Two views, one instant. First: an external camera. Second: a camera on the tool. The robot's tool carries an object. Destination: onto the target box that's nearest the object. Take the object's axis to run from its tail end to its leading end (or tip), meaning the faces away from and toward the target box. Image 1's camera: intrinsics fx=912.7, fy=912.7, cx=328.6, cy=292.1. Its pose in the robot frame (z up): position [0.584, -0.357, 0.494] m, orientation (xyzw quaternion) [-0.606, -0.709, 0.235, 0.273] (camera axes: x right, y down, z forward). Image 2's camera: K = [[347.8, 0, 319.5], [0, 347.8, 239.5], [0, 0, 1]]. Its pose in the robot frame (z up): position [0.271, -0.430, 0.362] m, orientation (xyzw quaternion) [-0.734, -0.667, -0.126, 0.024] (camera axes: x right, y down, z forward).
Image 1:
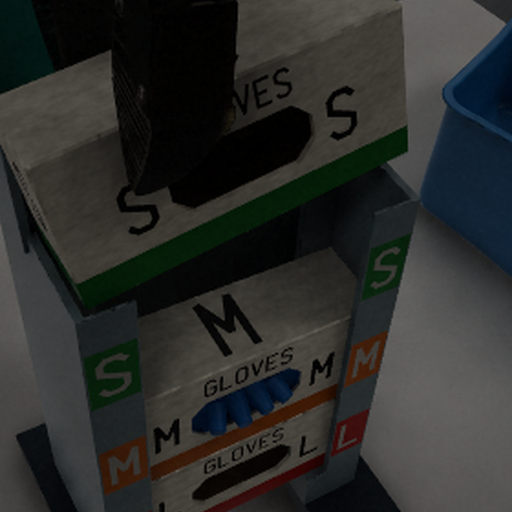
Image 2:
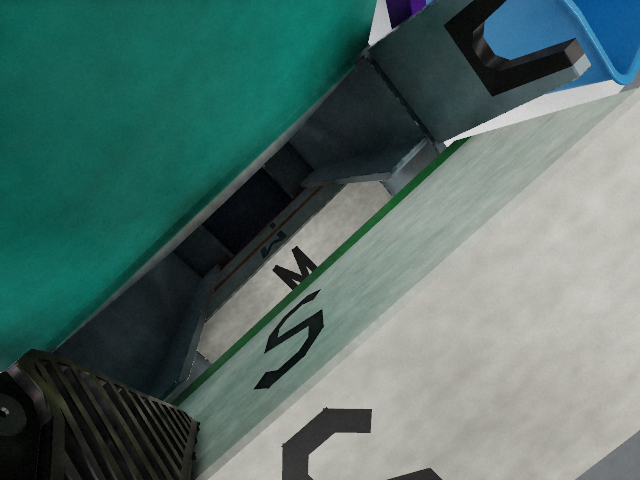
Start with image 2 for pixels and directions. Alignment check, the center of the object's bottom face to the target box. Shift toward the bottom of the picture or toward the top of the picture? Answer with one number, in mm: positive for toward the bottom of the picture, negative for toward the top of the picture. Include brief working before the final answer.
Leading end at [342, 327], target box at [304, 277]
Gap along the axis ≈ 77.2 mm
Pushed straight on, it lands at [304, 276]
Its miss has a component of 1.3 px toward the top of the picture
Scale that way ≈ 1.73 px/mm
Offset = 1.3 / 1.73 = 0.8 mm
Final answer: 0.8
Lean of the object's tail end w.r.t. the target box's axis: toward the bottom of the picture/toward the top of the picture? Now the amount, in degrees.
2° down
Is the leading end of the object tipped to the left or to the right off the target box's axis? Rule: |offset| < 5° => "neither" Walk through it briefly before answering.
Leading end at [342, 327]
50 mm back along its center line: [362, 426]
If it were straight, that would be at [408, 415]
The difference has a component of 44.3 px to the left
At about 4.5 px/mm, that's 44.3 / 4.5 = 9.8 mm
Its tail end leans asin(9.8 / 50) = 11° that way, so its leading end points to the right
Final answer: Right
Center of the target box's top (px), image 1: [227, 324]
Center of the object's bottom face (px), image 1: [231, 196]
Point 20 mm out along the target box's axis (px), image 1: [227, 294]
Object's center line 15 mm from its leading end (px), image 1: [224, 167]
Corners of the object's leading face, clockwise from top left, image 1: [45, 242], [350, 101], [409, 152], [87, 311]
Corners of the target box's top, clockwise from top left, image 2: [182, 342], [366, 162], [414, 219], [242, 391]
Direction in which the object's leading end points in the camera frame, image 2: [-0.02, -0.17, 0.99]
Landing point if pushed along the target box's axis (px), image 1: [227, 322]
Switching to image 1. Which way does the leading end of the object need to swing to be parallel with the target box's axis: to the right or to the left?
Left
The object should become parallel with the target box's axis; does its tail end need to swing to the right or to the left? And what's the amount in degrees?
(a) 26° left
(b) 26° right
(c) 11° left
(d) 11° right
d
